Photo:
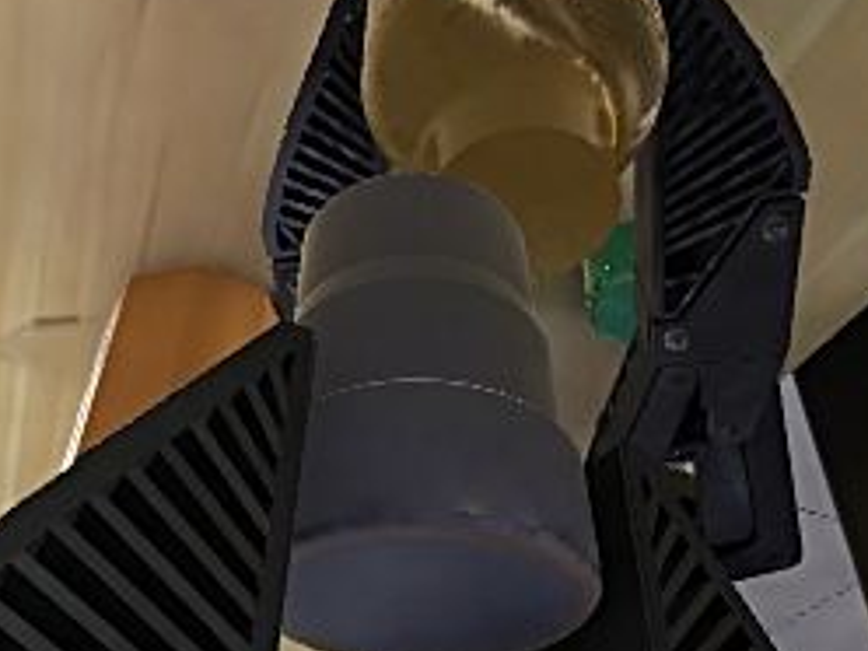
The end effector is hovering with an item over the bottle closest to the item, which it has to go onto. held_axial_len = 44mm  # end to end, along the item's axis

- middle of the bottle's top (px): (523, 210)
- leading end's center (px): (413, 260)
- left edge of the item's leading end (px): (302, 268)
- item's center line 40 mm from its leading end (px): (412, 564)
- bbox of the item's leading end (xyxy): [302, 169, 524, 334]
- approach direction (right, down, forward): [0.06, -0.79, 0.60]
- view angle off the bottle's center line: 38°
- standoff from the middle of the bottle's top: 14.6 mm
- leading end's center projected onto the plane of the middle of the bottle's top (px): (415, 184)
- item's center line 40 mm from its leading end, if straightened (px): (405, 551)
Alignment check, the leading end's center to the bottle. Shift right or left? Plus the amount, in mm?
right, 13.8 mm
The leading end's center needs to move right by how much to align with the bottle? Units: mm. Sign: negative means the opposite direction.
13.8
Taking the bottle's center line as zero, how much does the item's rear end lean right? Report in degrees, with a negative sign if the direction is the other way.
1
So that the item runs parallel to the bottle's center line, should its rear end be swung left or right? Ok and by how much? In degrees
left, 1°
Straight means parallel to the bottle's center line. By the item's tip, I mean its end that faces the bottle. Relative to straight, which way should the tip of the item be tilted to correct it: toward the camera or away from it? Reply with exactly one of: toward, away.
away
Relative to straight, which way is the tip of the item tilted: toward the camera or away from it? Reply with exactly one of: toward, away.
toward
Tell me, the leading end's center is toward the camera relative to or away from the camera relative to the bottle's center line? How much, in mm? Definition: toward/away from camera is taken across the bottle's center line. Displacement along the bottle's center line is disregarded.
toward, 5.2 mm
